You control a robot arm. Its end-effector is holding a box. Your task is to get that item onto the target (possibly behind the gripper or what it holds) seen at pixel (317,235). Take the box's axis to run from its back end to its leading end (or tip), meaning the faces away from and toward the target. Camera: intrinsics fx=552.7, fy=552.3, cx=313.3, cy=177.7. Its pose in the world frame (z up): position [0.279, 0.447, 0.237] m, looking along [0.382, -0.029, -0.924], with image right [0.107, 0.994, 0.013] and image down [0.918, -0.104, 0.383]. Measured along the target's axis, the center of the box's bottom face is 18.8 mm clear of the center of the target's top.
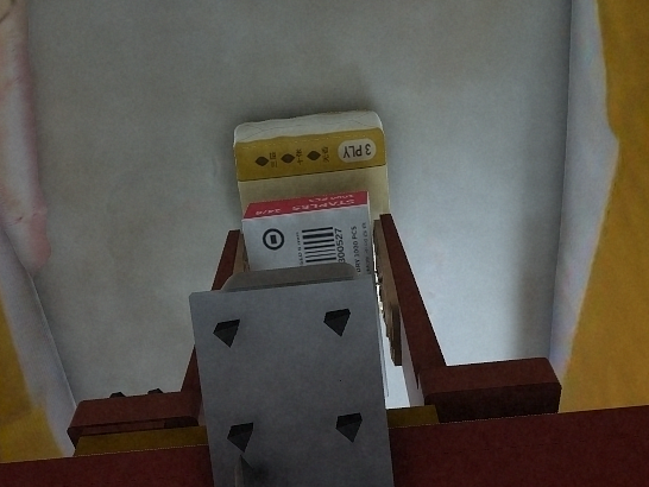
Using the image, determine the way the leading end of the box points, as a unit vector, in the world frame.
[0.06, 0.01, -1.00]

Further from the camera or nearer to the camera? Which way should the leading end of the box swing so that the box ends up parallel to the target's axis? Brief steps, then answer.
If it were straight, the box would be seen about 34° from end-on
It's seen about 30° from end-on
Its back end leans 34 - 30 = 4° nearer to the camera, so its leading end points further from the camera
Answer: nearer

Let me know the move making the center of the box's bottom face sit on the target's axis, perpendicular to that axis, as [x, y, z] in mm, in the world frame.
[-10.6, 0.8, 0.0]

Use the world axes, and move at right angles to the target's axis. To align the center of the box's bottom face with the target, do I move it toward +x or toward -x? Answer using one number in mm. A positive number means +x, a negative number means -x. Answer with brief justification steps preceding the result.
Move to the right ≈ 0.1 mm, along [0.07, 1.00, 0.00]
Move further from the camera ≈ -10.6 mm, along [1.00, -0.07, 0.00]
x: 0.1 × 0.07 + -10.6 × 1.0 = -10.6 mm
Answer: -10.6

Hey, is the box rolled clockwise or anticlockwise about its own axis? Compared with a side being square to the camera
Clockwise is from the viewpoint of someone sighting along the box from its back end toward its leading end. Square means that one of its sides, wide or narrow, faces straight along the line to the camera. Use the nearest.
anticlockwise

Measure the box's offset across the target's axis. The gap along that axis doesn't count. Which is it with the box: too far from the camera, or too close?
Too far from the camera, 10.6 mm.

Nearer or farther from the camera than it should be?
farther

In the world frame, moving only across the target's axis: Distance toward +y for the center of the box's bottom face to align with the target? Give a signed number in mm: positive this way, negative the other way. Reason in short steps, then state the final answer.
Move to the right ≈ 0.1 mm, along [0.07, 1.00, 0.00]
Move further from the camera ≈ -10.6 mm, along [1.00, -0.07, 0.00]
y: 0.1 × 1.0 + -10.6 × -0.07 = 0.8 mm
Answer: 0.8

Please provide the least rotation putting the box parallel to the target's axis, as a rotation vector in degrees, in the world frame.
[-1, 4, 0]

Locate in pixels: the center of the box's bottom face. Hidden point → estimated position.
x=319, y=290

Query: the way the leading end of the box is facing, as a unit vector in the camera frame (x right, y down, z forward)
[0.01, -0.32, 0.95]

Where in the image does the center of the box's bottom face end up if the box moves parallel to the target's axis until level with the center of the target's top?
x=318, y=261
